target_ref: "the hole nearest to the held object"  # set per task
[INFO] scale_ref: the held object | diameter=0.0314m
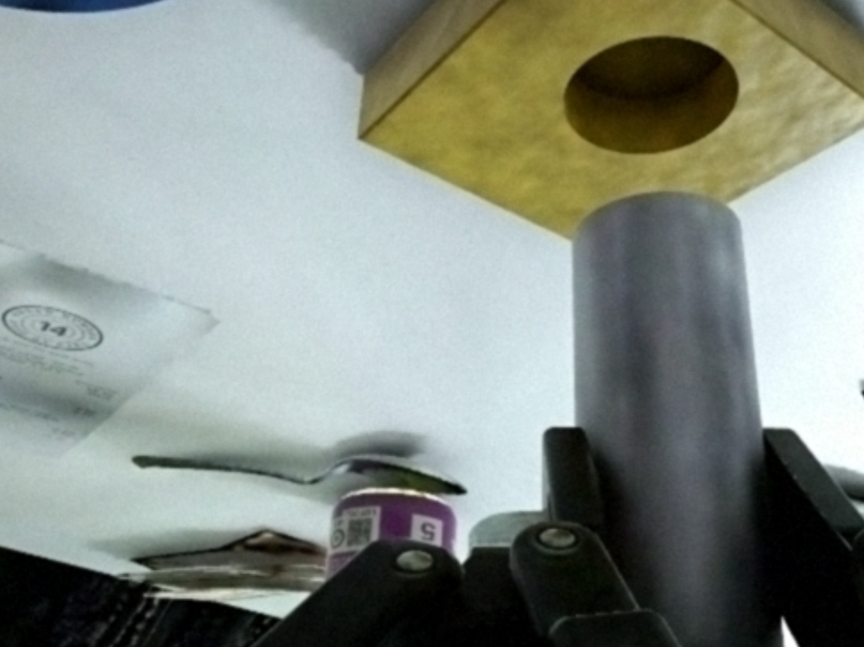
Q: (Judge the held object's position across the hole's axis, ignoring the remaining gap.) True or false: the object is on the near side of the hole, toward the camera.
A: False

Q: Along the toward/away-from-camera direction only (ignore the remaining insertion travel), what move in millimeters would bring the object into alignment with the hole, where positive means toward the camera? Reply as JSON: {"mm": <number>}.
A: {"mm": 6.2}

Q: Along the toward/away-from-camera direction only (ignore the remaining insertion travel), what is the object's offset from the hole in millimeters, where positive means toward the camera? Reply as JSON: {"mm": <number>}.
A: {"mm": -6.2}
